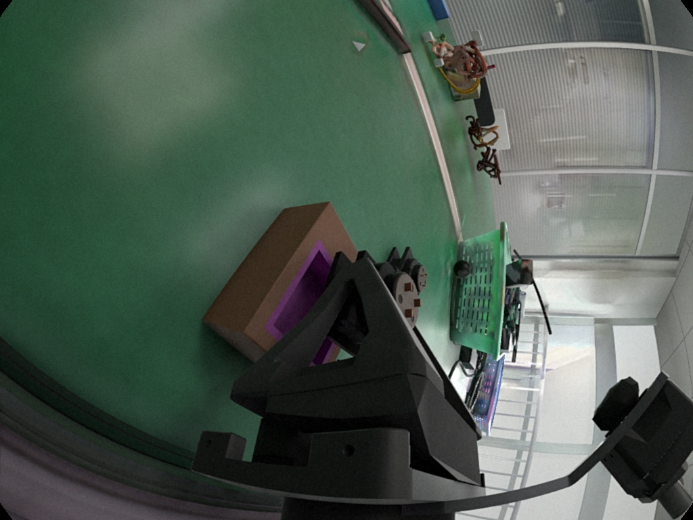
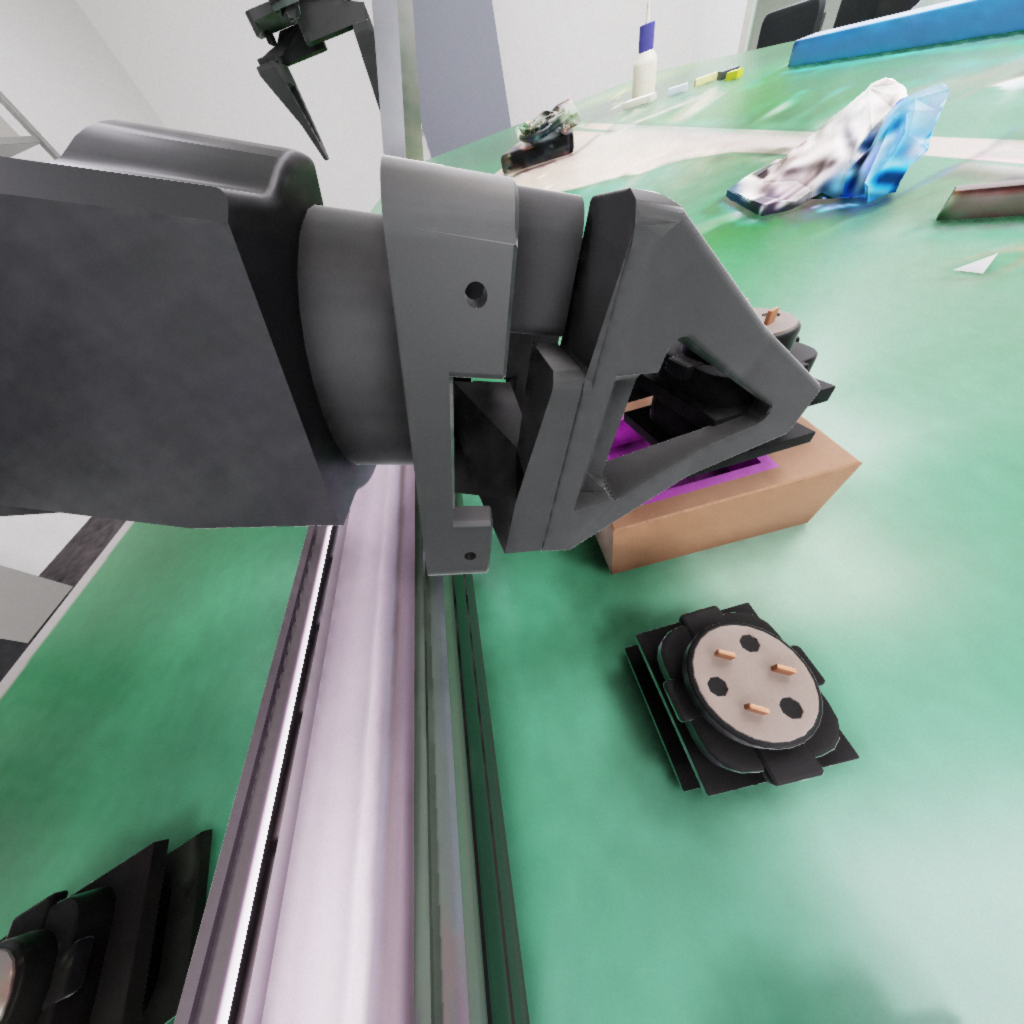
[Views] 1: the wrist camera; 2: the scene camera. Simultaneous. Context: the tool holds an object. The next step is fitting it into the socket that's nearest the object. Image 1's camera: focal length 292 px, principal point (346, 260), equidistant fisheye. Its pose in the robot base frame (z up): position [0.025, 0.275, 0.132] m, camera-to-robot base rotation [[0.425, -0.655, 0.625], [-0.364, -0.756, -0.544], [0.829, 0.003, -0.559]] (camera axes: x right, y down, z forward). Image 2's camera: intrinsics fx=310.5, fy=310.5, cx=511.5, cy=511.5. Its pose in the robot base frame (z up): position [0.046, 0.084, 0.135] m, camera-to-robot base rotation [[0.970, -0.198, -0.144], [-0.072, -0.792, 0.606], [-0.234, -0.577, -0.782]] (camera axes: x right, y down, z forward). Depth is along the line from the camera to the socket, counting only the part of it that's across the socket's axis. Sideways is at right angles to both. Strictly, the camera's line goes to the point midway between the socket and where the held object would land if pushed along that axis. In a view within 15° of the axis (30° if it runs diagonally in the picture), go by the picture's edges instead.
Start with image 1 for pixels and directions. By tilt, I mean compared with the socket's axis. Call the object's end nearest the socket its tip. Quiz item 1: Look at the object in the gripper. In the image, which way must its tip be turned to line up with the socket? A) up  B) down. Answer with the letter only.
A

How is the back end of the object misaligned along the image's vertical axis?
Tilted up

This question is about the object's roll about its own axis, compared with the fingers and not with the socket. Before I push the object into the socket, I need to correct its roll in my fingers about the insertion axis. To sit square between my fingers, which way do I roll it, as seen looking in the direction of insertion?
Clockwise

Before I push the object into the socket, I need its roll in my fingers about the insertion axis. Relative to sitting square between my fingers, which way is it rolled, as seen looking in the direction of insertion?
Counterclockwise

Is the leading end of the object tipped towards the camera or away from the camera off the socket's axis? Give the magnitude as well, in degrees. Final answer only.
3° away

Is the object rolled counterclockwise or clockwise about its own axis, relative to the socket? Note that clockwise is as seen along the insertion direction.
Counterclockwise

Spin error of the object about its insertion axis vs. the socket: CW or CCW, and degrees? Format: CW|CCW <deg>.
CCW 6

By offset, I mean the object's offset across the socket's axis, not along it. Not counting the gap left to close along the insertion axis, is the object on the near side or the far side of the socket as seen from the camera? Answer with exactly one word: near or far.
far

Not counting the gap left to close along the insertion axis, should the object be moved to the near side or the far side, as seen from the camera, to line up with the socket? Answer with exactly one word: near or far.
near

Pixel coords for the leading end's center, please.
(346, 307)

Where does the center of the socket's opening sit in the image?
(319, 311)

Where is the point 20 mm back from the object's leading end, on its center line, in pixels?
(379, 304)

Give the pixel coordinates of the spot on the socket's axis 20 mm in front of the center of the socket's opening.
(351, 315)

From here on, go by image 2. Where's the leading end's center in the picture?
(706, 430)

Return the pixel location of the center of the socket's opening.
(667, 443)

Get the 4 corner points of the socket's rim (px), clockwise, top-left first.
(594, 428), (696, 397), (761, 462), (633, 499)

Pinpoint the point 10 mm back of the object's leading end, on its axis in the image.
(714, 404)

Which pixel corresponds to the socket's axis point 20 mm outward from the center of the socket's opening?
(676, 401)

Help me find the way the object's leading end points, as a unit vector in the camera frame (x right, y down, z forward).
[0.15, 0.70, 0.70]

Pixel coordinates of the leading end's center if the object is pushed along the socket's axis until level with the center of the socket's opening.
(699, 449)

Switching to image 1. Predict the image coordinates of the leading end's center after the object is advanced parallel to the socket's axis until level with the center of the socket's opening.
(332, 305)

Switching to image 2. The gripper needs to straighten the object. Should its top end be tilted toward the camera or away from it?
toward
